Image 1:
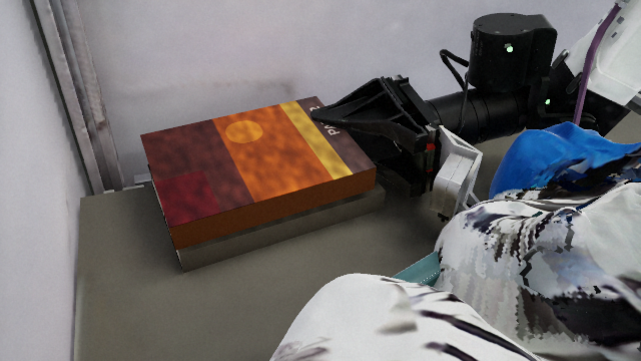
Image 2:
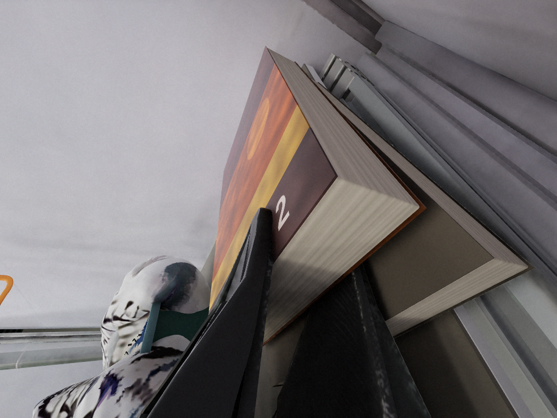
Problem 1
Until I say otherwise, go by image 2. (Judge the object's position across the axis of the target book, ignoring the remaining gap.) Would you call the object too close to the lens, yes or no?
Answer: No

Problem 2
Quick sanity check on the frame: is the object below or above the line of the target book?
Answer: Above

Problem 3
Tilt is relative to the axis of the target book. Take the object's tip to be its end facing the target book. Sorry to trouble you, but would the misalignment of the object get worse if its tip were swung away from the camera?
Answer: No

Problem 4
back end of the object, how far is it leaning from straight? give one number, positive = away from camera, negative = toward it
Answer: +2.5°

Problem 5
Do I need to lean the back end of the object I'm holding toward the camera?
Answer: Yes.
